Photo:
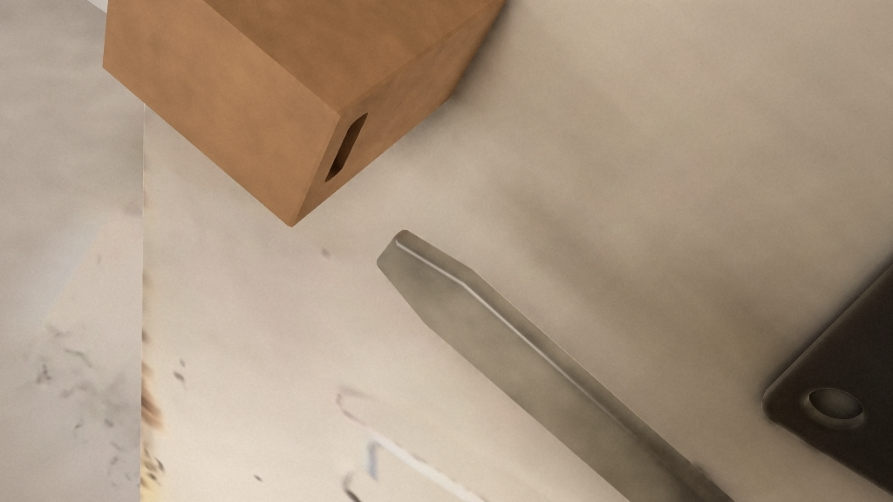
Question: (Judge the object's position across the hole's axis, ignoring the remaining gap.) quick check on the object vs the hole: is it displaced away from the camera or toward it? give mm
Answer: away from the camera, 3 mm
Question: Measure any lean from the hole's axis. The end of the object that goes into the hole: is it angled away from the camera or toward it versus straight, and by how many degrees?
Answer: Toward the camera, 3.7°
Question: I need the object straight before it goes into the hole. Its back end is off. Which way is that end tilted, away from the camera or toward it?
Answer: Away from the camera.
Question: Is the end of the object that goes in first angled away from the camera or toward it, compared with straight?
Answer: toward
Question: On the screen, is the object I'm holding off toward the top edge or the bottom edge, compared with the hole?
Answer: bottom
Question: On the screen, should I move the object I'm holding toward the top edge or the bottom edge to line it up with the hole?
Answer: top
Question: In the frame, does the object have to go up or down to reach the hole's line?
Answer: It has to go up in the frame.
